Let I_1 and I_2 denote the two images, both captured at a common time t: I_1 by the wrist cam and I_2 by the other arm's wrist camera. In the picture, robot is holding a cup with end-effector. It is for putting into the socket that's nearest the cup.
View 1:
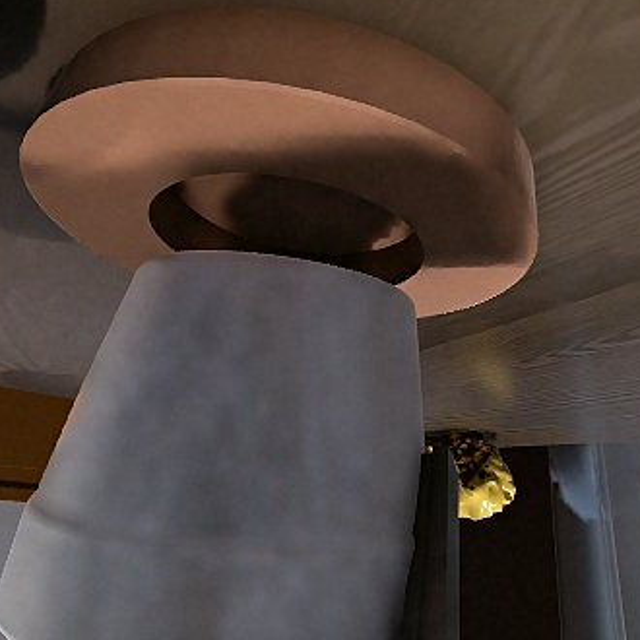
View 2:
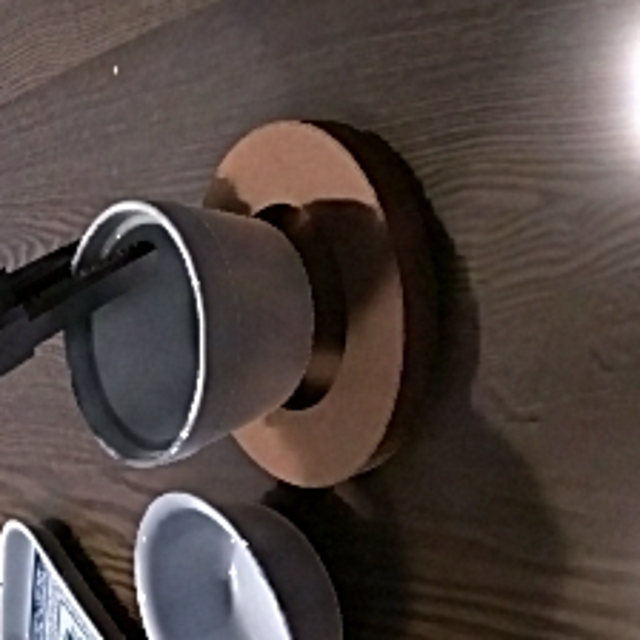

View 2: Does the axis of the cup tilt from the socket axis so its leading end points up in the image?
no

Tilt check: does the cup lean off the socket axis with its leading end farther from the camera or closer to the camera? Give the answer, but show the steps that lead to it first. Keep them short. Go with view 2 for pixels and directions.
If it were straight, the cup would be seen about 52° from end-on
It's seen about 45° from end-on
Its tail end leans 52 - 45 = 7° closer to the camera, so its leading end points farther from the camera
=> farther

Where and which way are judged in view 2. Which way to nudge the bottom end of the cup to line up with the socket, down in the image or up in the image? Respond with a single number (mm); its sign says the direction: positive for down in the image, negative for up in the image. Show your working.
Leading end at (252, 316), socket at (283, 308)
Gap along the axis ≈ 13.3 mm
Pushed straight in, it lands at (277, 311)
Its miss has a component of 1.6 px down in the image
Scale that way ≈ 2.69 px/mm
Offset = 1.6 / 2.69 = 0.6 mm
=> -0.6

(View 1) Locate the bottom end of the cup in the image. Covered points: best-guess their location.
(283, 286)

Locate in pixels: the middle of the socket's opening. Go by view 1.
(289, 247)

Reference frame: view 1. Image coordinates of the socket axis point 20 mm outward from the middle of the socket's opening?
(275, 315)

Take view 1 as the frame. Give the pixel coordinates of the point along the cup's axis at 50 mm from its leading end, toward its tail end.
(242, 506)

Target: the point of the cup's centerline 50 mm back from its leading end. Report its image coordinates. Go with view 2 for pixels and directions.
(160, 330)

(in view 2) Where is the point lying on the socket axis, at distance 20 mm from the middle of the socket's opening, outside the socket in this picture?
(245, 316)

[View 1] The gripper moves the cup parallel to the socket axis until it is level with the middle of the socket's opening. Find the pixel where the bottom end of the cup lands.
(292, 241)
